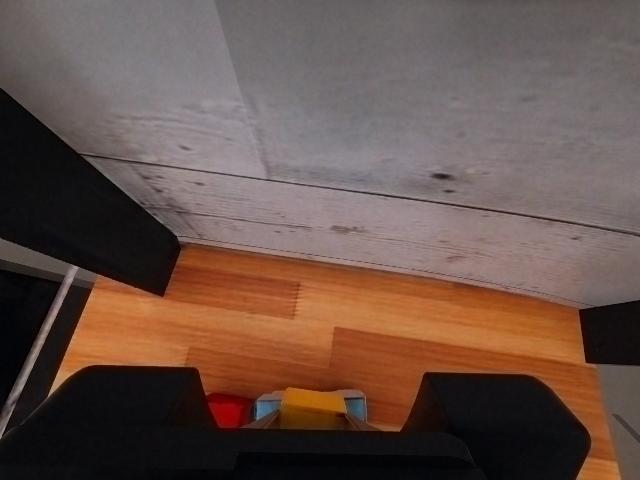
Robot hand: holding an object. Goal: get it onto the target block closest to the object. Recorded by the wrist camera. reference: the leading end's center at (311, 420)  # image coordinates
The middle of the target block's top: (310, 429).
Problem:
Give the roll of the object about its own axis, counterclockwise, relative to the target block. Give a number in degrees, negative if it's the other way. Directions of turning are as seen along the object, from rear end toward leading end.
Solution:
-9

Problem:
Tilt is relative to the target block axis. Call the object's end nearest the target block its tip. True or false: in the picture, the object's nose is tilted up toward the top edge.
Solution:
True

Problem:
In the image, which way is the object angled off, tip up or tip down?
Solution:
Tip up

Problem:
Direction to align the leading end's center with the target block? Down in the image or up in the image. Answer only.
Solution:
Down

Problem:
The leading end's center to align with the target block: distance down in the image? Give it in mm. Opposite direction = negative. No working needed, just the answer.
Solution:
4.8
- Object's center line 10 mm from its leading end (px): (310, 428)
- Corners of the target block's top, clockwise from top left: (254, 400), (365, 396), (369, 459), (251, 464)
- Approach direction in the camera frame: [-0.02, 0.34, 0.94]
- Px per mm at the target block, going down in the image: 2.2
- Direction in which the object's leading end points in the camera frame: [0.00, 0.20, 0.98]

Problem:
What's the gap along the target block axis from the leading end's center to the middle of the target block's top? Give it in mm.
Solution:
Can't tell exactly from nearly end-on: probably 0 to 10 mm. A look from the side would help.
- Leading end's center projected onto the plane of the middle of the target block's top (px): (311, 418)
